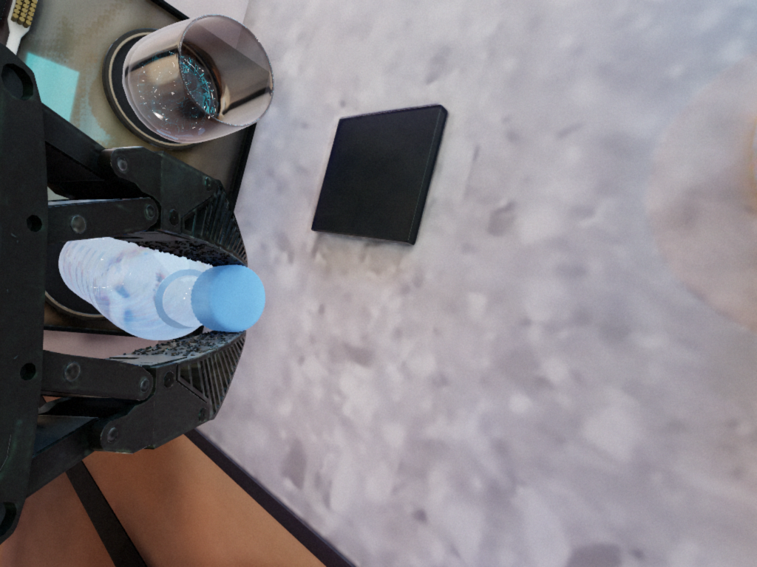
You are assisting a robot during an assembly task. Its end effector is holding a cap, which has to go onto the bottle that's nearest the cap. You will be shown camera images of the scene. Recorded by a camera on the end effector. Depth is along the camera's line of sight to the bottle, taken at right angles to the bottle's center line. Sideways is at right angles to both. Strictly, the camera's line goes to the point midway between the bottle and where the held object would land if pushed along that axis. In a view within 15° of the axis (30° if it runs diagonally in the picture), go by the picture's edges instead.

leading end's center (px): (221, 298)
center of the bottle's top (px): (196, 302)
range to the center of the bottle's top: 23.0 cm
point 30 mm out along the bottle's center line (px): (225, 315)
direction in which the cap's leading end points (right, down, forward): [-0.82, 0.02, 0.57]
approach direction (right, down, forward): [-0.74, -0.16, 0.66]
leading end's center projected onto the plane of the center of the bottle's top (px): (196, 289)
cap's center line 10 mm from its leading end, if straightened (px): (232, 302)
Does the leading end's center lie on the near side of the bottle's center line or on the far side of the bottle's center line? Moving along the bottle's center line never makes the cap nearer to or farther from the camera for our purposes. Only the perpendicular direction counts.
near side
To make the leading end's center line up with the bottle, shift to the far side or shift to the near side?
far side
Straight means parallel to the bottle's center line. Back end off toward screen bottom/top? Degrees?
Toward screen top, 12°
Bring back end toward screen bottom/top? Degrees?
Toward screen bottom, 12°
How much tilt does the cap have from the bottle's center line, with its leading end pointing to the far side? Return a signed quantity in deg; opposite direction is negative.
-2
